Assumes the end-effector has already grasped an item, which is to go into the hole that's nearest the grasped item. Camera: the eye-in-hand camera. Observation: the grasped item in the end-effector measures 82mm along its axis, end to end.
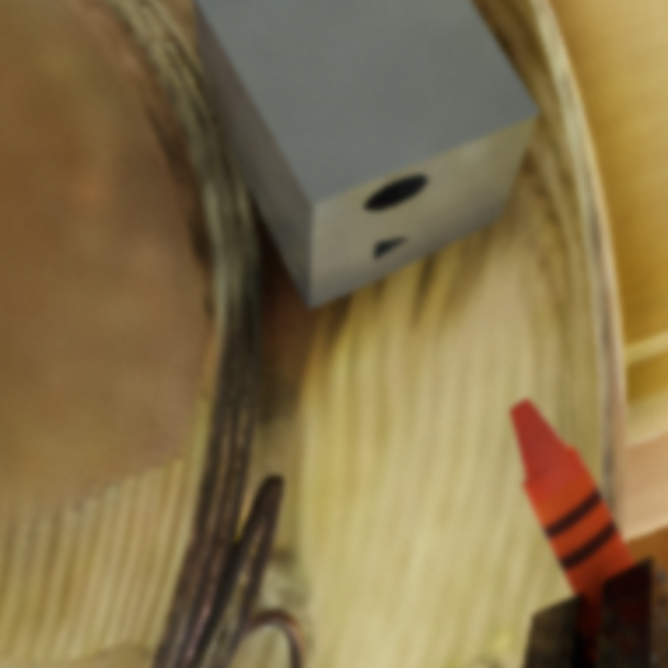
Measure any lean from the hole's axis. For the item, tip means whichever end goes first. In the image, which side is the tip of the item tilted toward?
Right

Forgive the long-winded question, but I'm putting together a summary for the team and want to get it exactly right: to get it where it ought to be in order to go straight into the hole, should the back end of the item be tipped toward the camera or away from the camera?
Toward

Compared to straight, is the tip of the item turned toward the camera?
Yes
